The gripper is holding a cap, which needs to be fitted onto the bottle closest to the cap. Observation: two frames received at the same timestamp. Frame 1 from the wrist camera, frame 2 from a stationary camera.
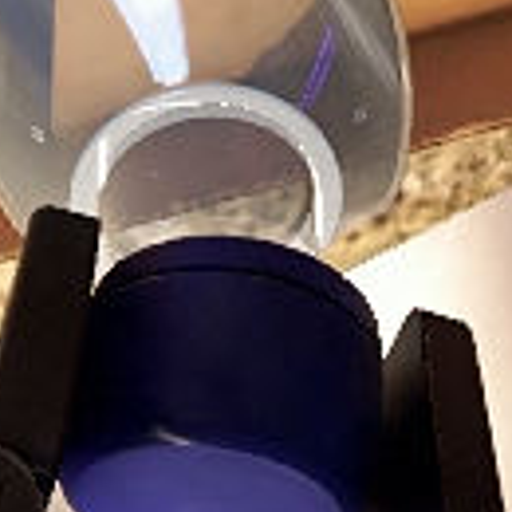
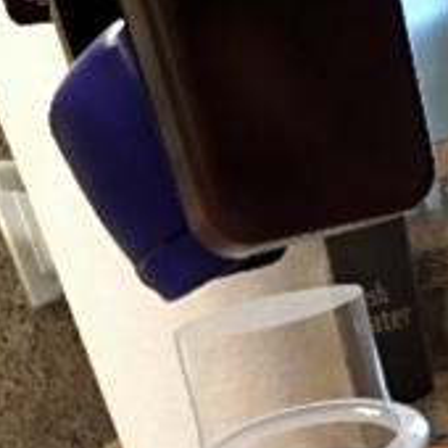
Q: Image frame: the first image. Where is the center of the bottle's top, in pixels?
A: [222, 301]
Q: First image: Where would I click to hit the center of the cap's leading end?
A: [234, 325]
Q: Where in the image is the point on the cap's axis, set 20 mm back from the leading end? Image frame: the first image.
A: [210, 495]
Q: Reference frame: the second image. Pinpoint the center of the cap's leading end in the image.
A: [273, 235]
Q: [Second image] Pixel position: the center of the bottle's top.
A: [267, 309]
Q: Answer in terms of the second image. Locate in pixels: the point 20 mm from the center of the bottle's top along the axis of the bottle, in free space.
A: [221, 125]
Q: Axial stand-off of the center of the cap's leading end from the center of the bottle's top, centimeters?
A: 0.8 cm
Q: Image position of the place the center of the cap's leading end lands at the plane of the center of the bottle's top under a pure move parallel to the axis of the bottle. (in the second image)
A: [289, 302]
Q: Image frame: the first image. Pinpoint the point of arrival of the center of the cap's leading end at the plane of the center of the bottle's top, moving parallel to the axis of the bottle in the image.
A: [227, 279]
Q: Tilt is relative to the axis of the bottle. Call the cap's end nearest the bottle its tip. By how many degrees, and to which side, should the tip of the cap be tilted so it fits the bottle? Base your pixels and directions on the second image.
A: 19° to the left
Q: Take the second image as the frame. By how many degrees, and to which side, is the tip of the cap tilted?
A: 19° to the right
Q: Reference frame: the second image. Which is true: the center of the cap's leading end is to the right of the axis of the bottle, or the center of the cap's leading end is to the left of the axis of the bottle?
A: right
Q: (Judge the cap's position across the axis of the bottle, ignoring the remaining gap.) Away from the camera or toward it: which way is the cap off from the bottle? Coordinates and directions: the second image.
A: away
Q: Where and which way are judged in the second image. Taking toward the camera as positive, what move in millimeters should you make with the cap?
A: 1 mm
